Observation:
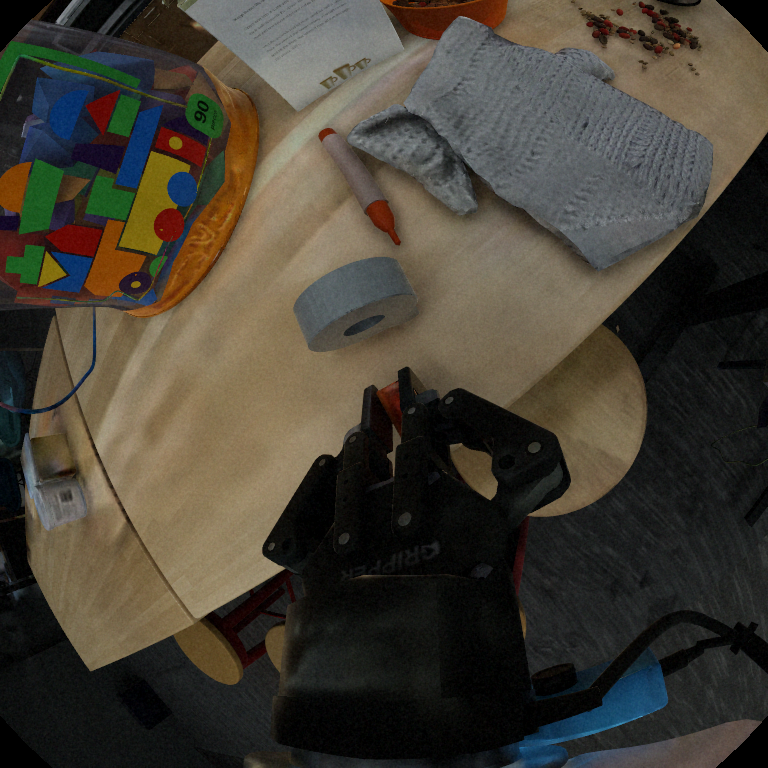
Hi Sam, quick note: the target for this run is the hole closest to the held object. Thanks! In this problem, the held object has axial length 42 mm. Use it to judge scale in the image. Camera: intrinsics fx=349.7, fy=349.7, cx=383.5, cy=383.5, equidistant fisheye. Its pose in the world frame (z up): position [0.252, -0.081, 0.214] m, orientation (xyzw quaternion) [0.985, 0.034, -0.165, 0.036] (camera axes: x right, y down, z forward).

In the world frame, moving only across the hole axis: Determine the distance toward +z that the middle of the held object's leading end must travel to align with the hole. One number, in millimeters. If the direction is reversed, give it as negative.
13.4

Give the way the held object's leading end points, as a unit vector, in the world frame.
[-0.50, 0.85, 0.13]

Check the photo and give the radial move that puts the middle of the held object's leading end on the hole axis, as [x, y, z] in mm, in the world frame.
[3.8, 2.1, 13.4]
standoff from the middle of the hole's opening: 33.5 mm

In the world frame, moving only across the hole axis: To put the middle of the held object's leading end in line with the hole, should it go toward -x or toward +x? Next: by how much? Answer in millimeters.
+x, 3.8 mm
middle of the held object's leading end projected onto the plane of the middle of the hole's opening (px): [366, 331]

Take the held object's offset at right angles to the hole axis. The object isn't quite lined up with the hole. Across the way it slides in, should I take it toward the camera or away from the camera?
toward

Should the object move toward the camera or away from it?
toward
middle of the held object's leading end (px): [391, 383]
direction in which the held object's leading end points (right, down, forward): [-0.47, -0.88, -0.03]

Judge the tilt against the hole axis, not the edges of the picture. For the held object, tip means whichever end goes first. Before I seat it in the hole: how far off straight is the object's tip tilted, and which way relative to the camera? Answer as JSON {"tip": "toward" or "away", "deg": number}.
{"tip": "toward", "deg": 7}

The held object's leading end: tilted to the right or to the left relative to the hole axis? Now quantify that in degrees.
left, 3°
